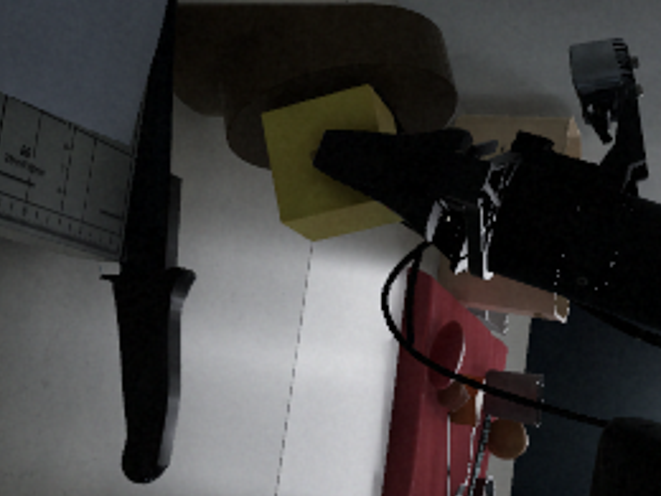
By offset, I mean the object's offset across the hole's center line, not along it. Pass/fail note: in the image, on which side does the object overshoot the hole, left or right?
Left

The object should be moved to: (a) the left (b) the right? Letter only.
b

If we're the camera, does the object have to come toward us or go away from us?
away from us

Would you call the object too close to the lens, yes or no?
Yes

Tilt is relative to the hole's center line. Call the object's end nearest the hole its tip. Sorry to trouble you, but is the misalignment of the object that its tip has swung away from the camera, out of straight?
No

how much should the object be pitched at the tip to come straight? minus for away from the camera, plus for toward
-8.7°

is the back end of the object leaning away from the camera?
yes
